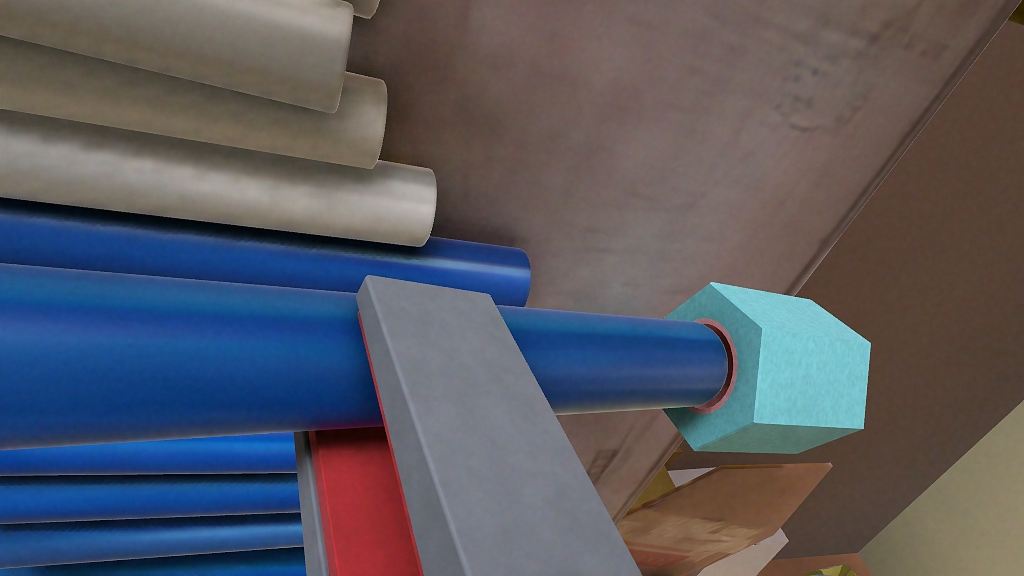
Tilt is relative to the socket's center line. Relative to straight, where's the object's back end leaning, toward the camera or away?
It's leaning toward the camera.
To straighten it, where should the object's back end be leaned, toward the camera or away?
It should be leaned away from the camera.
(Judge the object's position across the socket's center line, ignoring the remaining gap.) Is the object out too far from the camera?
No
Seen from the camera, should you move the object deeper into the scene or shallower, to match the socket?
Deeper
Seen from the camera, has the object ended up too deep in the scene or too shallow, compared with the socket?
Too shallow
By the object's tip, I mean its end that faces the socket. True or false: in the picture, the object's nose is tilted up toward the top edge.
True
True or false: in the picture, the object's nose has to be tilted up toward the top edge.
False
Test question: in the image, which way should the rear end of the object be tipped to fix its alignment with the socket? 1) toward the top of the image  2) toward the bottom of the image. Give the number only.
1
